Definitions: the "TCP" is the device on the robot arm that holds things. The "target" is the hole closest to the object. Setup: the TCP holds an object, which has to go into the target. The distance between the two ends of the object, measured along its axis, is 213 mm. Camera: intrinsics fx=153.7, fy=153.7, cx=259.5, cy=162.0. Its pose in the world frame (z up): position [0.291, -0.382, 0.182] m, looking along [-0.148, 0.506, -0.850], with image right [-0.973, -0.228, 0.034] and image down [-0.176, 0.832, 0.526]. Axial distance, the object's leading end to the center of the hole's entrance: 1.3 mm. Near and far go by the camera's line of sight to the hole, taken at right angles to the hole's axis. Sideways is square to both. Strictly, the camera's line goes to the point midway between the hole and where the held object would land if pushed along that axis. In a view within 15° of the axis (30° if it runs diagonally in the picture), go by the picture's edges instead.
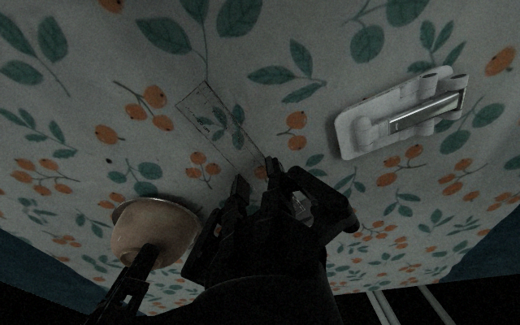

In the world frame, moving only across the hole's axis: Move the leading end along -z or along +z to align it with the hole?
+z
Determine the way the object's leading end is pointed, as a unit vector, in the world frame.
[-0.74, 0.68, -0.02]
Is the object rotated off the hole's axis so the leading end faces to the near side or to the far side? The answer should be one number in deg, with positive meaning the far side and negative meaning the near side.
0.8
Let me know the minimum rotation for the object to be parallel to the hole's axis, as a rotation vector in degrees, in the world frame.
[1, 1, -1]
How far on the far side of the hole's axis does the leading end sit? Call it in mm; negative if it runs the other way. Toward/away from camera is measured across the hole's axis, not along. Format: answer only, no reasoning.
13.4
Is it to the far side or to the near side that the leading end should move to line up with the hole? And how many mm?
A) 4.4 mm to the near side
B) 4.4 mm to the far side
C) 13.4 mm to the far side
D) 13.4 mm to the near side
D
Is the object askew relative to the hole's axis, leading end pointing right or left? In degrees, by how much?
0.8 degrees right
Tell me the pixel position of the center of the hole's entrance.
(300, 222)
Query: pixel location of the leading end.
(295, 215)
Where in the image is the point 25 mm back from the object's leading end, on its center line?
(287, 207)
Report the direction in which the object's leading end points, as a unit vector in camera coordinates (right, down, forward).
[0.56, 0.68, 0.47]
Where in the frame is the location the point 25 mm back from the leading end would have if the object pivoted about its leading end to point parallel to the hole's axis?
(287, 206)
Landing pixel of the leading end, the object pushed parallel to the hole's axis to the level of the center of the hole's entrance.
(295, 216)
